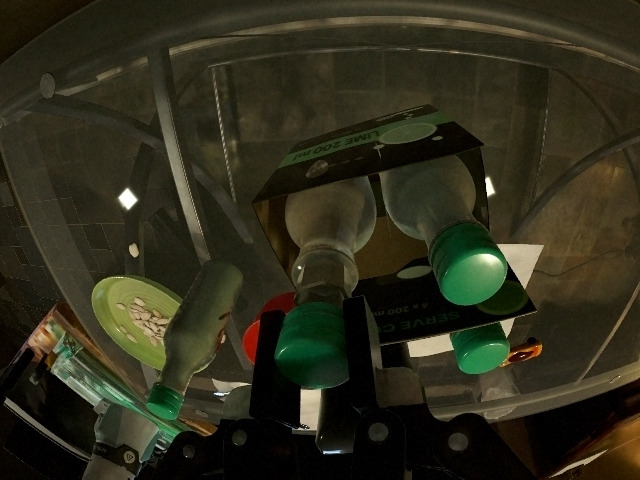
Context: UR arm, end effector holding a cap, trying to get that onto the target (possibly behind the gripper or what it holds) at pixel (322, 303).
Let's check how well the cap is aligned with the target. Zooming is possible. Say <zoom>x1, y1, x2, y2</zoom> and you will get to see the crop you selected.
<zoom>250, 270, 380, 400</zoom>
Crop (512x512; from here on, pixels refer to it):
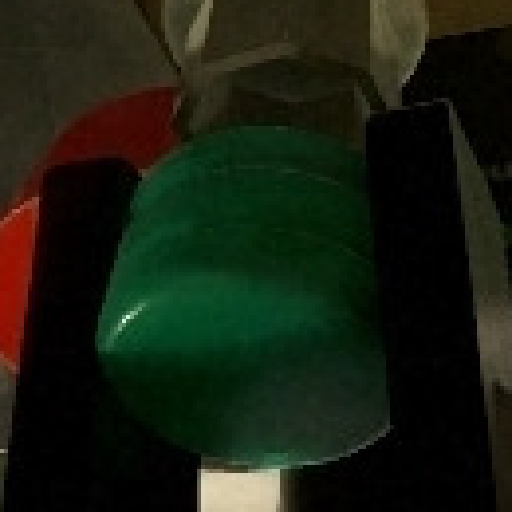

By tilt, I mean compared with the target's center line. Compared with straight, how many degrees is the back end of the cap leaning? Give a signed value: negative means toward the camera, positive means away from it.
-4°

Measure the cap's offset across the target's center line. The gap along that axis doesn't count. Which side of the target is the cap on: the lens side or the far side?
the far side

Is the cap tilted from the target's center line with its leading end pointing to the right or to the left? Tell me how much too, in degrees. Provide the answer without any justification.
2 deg right
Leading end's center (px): [274, 236]
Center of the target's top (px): [284, 130]
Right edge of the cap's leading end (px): [421, 251]
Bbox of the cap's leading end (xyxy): [129, 123, 421, 331]
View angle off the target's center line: 44 deg
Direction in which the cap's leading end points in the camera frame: [0.09, -0.47, 0.88]
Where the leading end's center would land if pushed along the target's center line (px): [281, 167]
